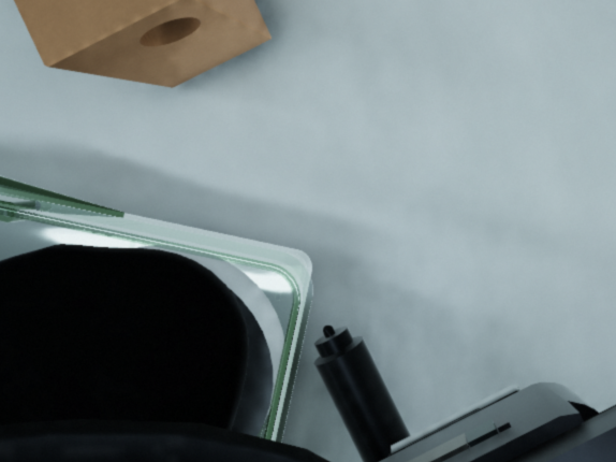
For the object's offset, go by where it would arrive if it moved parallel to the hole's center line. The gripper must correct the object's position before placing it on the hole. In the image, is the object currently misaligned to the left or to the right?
To the right

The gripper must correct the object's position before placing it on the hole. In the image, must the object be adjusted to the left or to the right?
To the left

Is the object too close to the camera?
No.

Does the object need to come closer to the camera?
Yes.

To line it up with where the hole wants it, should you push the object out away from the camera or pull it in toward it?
Pull in
